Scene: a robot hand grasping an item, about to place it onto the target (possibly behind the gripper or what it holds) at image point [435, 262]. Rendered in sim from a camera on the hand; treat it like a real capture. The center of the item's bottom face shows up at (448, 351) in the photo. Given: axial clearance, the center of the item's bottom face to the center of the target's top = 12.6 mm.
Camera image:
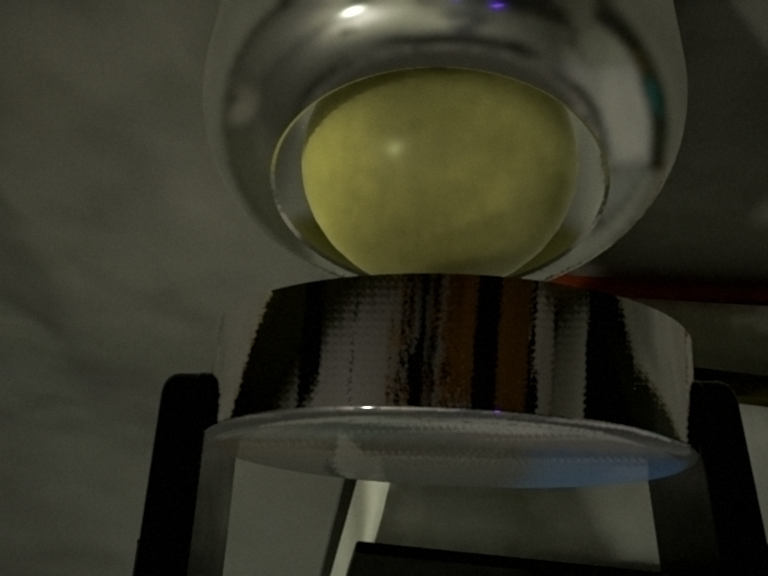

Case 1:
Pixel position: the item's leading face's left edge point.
(222, 343)
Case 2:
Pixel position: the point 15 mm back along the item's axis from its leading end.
(445, 461)
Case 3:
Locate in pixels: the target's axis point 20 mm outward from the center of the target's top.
(430, 387)
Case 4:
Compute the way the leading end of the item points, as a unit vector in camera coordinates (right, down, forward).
[0.05, -0.95, 0.32]
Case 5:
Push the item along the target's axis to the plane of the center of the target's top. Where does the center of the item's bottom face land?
(450, 276)
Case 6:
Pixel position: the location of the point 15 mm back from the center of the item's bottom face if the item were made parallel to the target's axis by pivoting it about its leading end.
(446, 453)
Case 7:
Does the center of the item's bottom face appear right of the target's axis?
Yes
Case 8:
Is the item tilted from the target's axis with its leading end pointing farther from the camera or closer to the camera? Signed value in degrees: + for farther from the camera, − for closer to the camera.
-15
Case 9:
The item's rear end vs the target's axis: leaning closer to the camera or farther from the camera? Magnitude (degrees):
Farther, 15 degrees
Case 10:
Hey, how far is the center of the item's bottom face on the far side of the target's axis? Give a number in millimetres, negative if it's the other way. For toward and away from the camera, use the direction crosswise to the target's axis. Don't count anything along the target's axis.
3.6
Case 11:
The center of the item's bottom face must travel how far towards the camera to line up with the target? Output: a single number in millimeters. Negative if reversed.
3.6
